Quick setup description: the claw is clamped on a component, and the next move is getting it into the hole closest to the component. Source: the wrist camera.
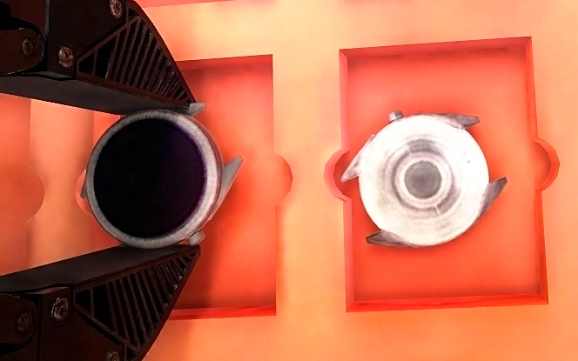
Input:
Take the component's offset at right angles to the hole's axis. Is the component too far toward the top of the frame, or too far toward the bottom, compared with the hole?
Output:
Too far toward the top
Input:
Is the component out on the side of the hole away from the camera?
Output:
Yes
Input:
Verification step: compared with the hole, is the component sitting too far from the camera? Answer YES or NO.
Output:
YES
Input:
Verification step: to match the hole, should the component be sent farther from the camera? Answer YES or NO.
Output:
NO
